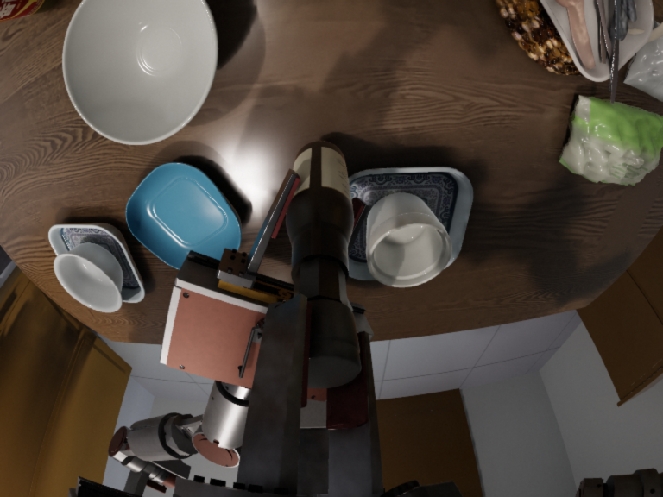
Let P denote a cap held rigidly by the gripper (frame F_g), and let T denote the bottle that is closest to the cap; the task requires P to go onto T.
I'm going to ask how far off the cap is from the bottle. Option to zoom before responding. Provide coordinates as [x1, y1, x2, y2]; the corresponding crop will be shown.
[270, 260, 400, 390]
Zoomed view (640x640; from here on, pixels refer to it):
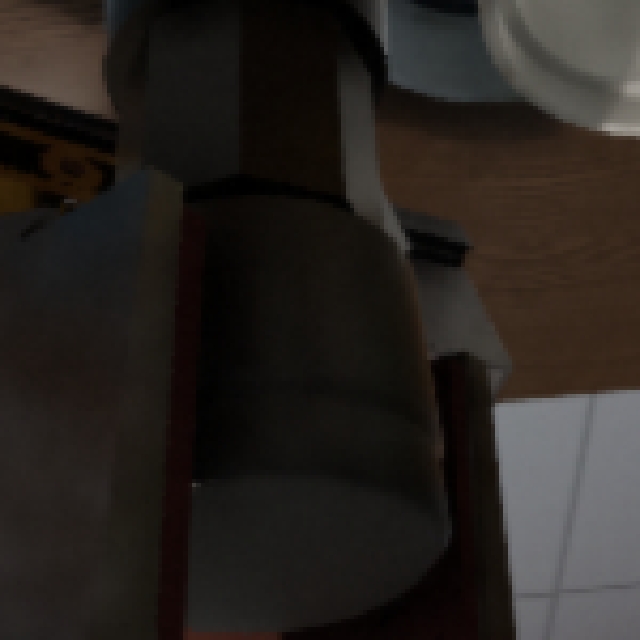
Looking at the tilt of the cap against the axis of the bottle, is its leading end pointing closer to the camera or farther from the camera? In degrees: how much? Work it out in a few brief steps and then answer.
If it were straight, the cap would be seen about 55° from end-on
It's seen about 54° from end-on
Its back end leans 55 - 54 = 1° closer to the camera, so its leading end points farther from the camera
So: 1° farther
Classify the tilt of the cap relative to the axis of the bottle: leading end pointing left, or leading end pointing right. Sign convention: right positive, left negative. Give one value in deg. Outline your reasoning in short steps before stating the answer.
Leading end at [246, 305]
20 mm back along its center line: [261, 493]
If it were straight, that would be at [248, 496]
The difference has a component of 12.5 px right
At about 12.03 px/mm, that's 12.5 / 12.03 = 1.0 mm
Its back end leans asin(1.0 / 20) = 3° that way, so its leading end points left
So: -3
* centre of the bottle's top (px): [247, 261]
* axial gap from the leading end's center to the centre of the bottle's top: 5.3 mm
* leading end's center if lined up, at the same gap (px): [248, 306]
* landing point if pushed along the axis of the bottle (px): [245, 259]
